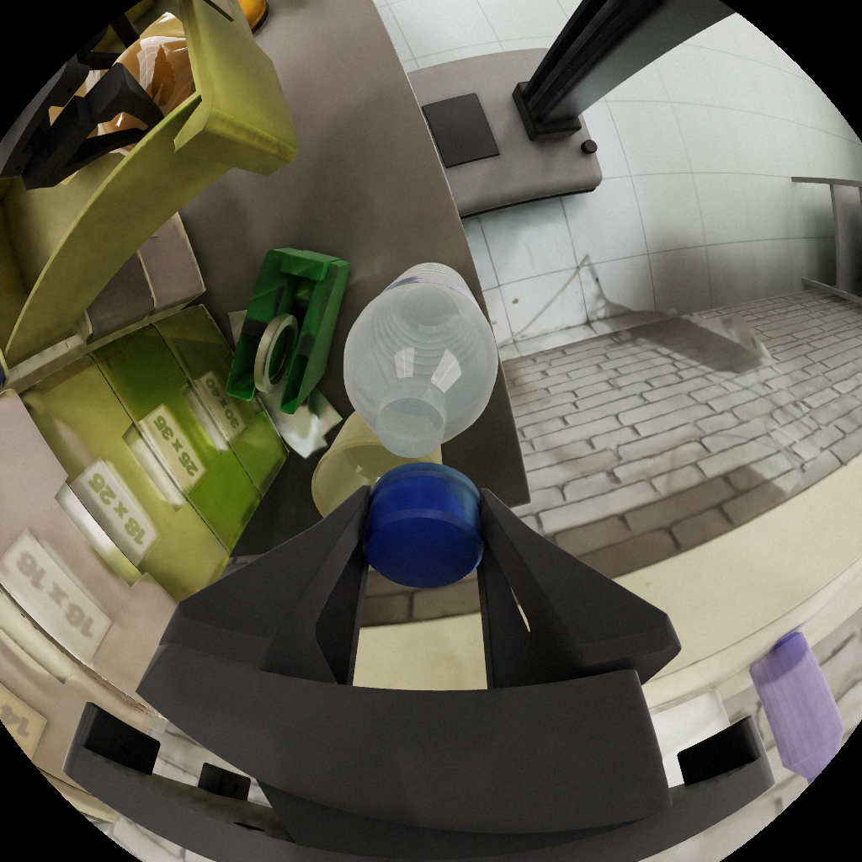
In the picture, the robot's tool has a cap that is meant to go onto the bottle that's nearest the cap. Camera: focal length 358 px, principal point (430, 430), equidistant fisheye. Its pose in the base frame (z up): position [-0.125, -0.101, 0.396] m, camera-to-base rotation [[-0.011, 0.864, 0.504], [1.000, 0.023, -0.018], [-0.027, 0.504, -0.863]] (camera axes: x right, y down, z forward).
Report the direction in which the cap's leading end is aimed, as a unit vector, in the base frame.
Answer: [0.00, 0.00, -1.00]
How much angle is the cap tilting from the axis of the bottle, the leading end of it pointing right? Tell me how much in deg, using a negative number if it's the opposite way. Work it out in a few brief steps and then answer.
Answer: Leading end at (425, 508)
20 mm back along its center line: (422, 556)
If it were straight, that would be at (422, 557)
The difference has a component of 0.1 px right
At about 3.68 px/mm, that's 0.1 / 3.68 = 0.0 mm
Its rear end leans asin(0.0 / 20) = 0° that way
Answer: 0
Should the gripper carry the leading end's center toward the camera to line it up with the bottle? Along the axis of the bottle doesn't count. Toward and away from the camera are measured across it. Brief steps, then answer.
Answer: Leading end at (425, 508), bottle at (410, 429)
Gap along the axis ≈ 32.5 mm
Pushed straight on, it lands at (428, 451)
Its miss has a component of 19.7 px away from the camera
Scale that way ≈ 2.23 px/mm
Offset = 19.7 / 2.23 = 8.8 mm
Answer: Yes
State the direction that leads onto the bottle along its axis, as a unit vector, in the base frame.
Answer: [0.00, 0.00, -1.00]
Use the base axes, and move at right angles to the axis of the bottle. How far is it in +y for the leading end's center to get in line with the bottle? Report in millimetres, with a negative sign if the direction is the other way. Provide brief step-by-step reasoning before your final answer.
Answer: Move right ≈ -7.8 mm, along [0.09, 1.00, 0.00]
Move away from the camera ≈ -8.8 mm, along [1.00, -0.09, 0.00]
y: -7.8 × 1.0 + -8.8 × -0.09 = -7.0 mm
Answer: -7.0
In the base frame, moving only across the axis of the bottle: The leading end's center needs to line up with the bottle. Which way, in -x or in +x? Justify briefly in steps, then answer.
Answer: Move right ≈ -7.8 mm, along [0.09, 1.00, 0.00]
Move away from the camera ≈ -8.8 mm, along [1.00, -0.09, 0.00]
x: -7.8 × 0.09 + -8.8 × 1.0 = -9.5 mm
Answer: -x
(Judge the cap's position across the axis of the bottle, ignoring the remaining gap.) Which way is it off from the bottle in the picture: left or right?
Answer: Right
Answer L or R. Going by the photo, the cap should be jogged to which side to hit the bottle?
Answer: L
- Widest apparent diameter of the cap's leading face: 112 px
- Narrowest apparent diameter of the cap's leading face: 83 px
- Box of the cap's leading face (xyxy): [369, 462, 481, 545]
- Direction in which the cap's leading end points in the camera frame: [0.02, -0.50, 0.87]
